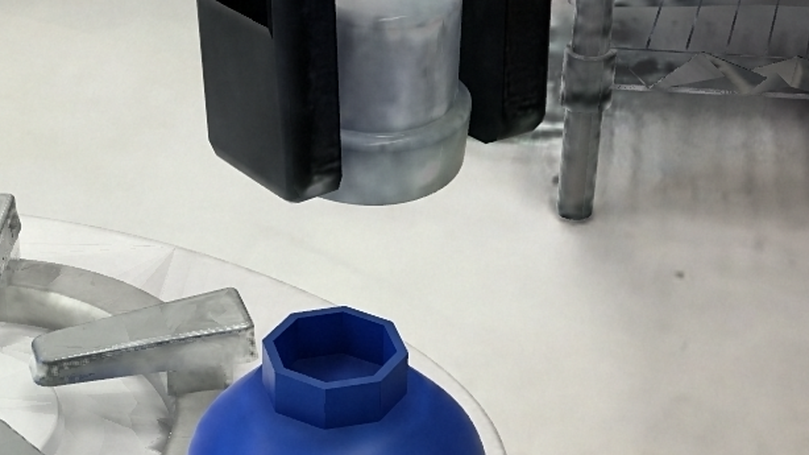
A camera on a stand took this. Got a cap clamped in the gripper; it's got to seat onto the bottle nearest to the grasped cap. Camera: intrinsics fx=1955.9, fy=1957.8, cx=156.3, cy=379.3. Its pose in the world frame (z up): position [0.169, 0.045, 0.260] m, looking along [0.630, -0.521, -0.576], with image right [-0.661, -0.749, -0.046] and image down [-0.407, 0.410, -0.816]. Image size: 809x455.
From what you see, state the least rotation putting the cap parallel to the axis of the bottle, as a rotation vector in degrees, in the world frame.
[1, 7, 0]
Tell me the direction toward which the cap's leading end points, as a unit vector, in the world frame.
[0.12, -0.01, -0.99]
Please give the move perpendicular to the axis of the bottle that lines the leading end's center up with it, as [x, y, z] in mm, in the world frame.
[5.6, -1.2, 0.0]
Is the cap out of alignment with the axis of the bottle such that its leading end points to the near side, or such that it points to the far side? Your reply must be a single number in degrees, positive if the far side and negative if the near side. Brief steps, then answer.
If it were straight, the cap would be seen about 61° from end-on
It's seen about 56° from end-on
Its top leans 61 - 56 = 5° to the near side, so its leading end points to the far side
Final answer: +5
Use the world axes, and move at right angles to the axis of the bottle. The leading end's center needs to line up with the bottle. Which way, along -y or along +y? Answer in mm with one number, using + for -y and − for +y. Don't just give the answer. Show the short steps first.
Move right ≈ -3.2 mm, along [-0.72, -0.69, 0.00]
Move to the far side ≈ 4.7 mm, along [0.69, -0.72, 0.00]
y: -3.2 × -0.69 + 4.7 × -0.72 = -1.2 mm
Final answer: +1.2
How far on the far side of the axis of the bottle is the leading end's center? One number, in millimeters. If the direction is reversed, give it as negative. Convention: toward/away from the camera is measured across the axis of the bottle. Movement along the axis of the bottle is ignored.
-4.7
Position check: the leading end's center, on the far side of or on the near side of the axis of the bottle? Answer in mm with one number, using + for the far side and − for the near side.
-4.7
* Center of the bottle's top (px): [334, 345]
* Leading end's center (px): [362, 151]
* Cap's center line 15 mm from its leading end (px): [374, 44]
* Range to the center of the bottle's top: 26.4 cm
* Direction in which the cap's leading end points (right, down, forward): [-0.02, 0.76, 0.65]
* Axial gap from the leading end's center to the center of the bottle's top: 32.1 mm
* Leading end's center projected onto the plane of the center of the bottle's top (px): [358, 365]
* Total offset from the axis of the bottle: 5.7 mm
